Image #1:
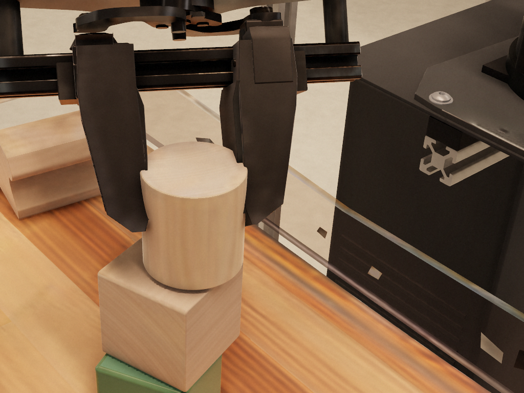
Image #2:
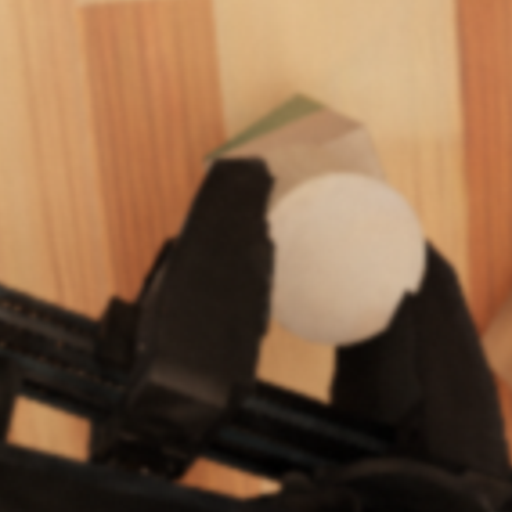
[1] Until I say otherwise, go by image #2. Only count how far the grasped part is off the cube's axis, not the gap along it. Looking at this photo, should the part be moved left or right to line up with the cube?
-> It should be moved right.
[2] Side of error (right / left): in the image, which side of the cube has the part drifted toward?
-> Left
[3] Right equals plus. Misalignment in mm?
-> -5.6 mm
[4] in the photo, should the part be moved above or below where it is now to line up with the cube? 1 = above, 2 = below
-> 2
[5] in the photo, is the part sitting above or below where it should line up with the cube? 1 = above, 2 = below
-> 1
